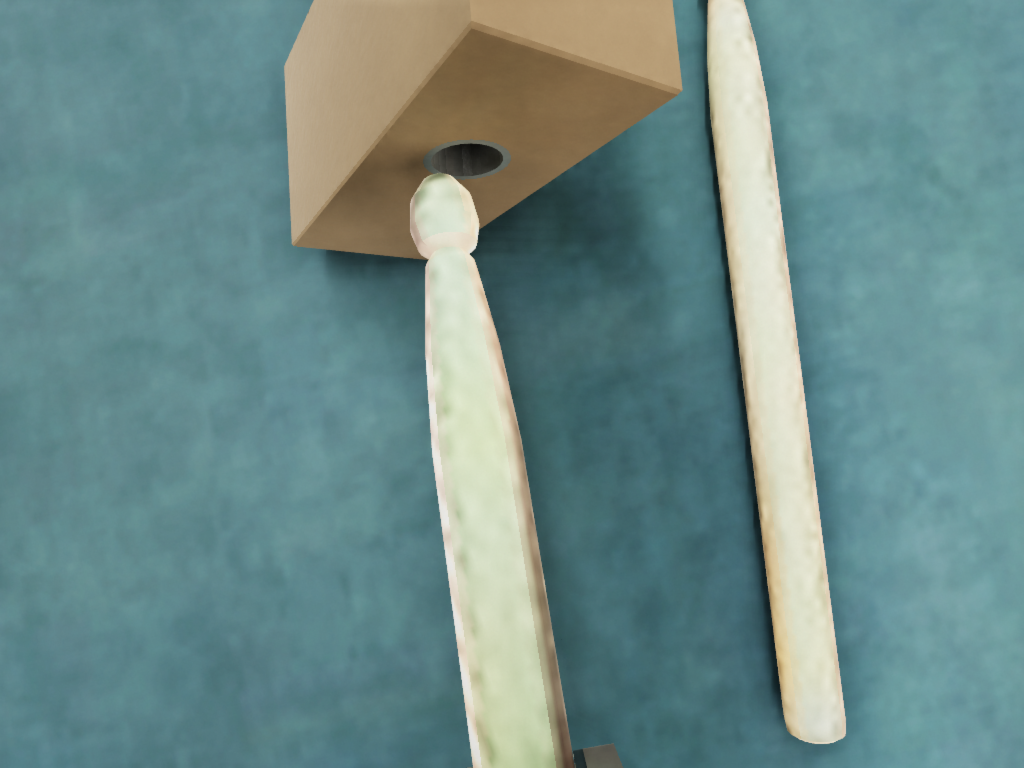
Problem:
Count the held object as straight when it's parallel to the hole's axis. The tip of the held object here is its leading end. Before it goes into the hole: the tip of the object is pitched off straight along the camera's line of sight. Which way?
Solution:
Away from the lens
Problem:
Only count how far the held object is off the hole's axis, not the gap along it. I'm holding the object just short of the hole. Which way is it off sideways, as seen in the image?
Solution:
Left.
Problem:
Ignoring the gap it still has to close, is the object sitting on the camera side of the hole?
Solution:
Yes
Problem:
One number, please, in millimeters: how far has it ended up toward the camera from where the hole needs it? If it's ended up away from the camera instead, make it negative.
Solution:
+3.2 mm
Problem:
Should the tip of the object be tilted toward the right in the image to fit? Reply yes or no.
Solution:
yes
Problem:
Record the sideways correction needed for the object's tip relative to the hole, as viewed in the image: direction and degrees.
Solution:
Right, 4°
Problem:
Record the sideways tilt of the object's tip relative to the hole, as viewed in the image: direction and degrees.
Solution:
Left, 4°
